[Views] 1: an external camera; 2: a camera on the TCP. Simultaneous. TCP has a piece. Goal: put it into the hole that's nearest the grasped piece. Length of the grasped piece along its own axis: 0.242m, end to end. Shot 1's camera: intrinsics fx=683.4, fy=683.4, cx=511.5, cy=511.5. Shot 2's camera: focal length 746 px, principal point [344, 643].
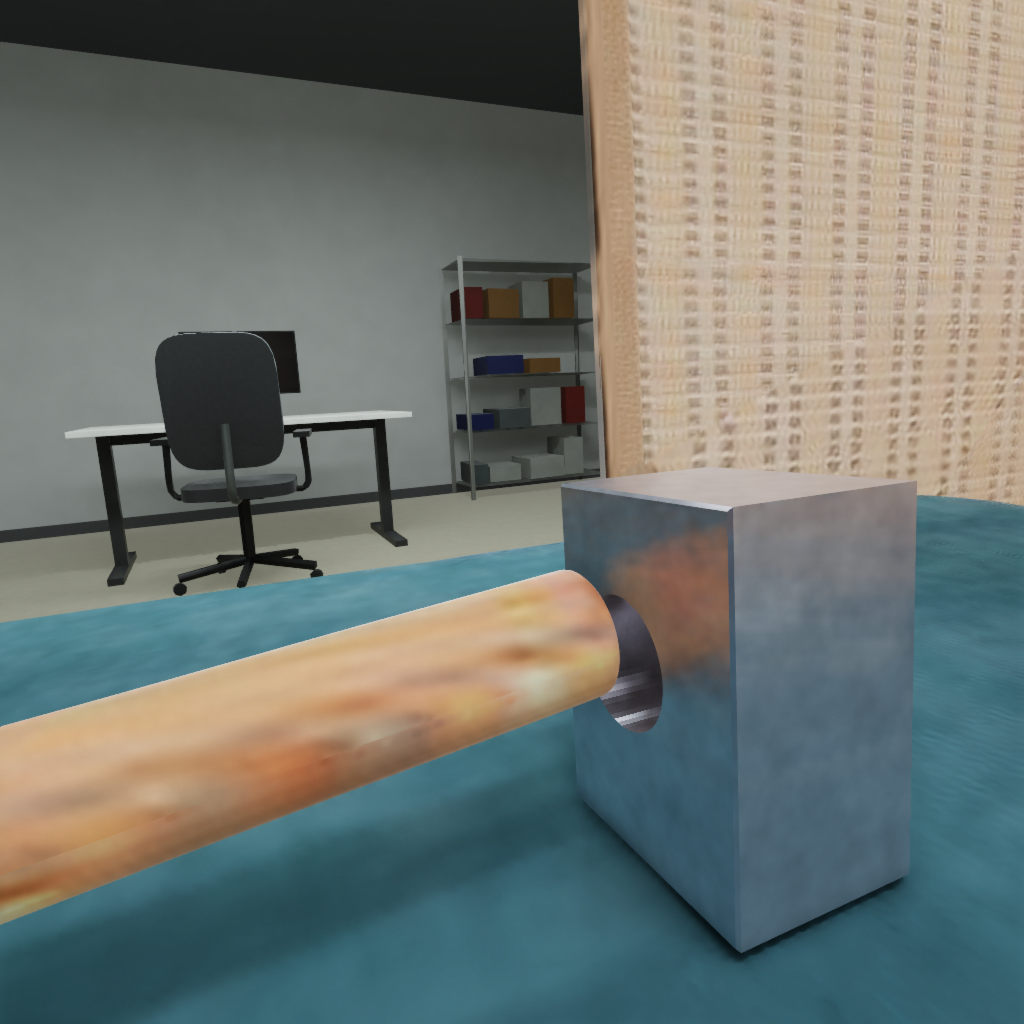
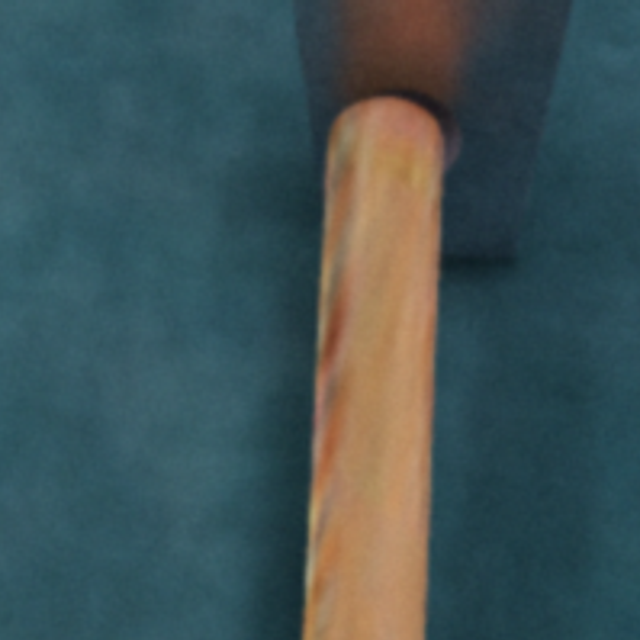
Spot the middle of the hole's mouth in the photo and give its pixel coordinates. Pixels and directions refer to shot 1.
[620, 663]
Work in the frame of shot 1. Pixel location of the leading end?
[583, 631]
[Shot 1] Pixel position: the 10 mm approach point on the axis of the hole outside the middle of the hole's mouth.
[577, 673]
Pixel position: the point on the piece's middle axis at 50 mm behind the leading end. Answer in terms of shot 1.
[336, 712]
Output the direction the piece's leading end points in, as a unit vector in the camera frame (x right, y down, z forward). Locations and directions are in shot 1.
[0.88, -0.20, 0.43]
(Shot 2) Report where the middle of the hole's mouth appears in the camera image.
[402, 141]
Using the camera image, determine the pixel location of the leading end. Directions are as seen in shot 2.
[385, 139]
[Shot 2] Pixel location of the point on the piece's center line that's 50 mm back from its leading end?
[377, 349]
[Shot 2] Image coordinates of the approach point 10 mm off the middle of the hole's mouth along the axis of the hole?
[398, 178]
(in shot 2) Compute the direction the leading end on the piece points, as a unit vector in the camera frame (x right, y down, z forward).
[0.04, -1.00, 0.08]
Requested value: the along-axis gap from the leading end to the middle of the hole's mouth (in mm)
6 mm
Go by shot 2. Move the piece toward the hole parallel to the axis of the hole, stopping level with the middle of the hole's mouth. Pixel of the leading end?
[387, 116]
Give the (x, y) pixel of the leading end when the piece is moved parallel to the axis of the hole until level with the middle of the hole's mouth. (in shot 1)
[610, 625]
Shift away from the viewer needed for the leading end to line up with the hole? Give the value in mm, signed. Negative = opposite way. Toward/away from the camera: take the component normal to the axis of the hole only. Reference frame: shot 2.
7
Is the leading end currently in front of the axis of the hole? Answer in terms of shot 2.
Yes
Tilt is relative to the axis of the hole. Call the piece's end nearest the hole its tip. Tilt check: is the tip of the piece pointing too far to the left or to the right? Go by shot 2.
left
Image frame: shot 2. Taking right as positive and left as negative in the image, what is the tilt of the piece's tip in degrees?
-4°
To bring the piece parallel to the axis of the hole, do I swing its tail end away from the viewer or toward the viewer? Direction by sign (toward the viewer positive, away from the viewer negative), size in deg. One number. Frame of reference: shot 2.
4
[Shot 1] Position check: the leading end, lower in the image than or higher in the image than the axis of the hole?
Higher
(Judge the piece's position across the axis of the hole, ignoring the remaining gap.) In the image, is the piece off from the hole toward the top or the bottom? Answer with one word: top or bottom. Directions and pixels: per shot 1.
top
